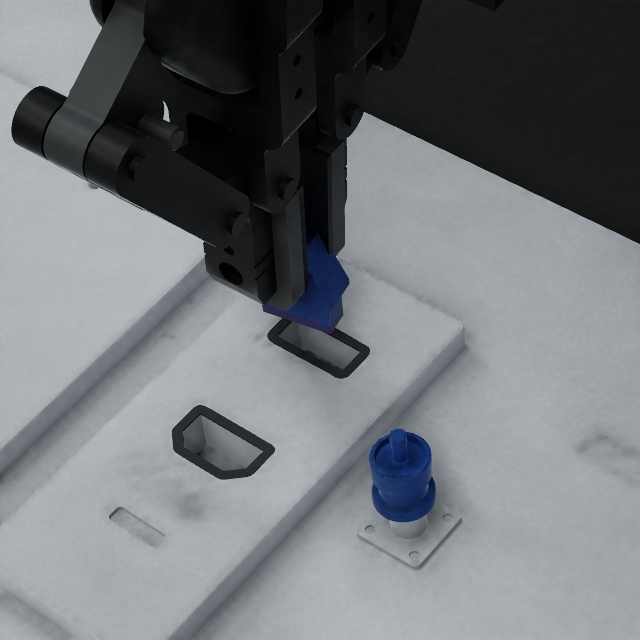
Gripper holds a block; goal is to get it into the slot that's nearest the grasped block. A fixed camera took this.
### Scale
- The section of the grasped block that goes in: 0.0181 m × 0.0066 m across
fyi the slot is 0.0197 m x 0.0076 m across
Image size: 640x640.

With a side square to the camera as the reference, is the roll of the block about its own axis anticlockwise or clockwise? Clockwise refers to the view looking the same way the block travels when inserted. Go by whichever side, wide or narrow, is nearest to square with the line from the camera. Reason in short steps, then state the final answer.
Across its leading end, its midline runs from (269, 302) to (337, 324)
Square to the camera, that would run from (265, 318) to (341, 307)
So it's rolled about 34° clockwise
So: clockwise
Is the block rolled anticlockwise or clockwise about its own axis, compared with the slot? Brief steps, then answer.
Across its leading end, its midline runs from (269, 302) to (337, 324)
Matched to the slot, that would run from (273, 297) to (333, 329)
So it's rolled about 11° anticlockwise
So: anticlockwise
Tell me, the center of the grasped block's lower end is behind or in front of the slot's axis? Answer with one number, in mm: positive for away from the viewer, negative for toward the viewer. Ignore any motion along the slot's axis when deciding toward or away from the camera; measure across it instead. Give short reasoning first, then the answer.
Leading end at (303, 313), slot at (318, 343)
Gap along the axis ≈ 9.2 mm
Pushed straight in, it lands at (306, 339)
Its miss has a component of 5.6 px away from the viewer
Scale that way ≈ 3.19 px/mm
Offset = 5.6 / 3.19 = 1.8 mm
So: 1.8
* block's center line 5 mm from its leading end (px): (301, 299)
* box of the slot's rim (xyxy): [276, 315, 361, 371]
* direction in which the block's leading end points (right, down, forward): [0.09, 0.65, 0.76]
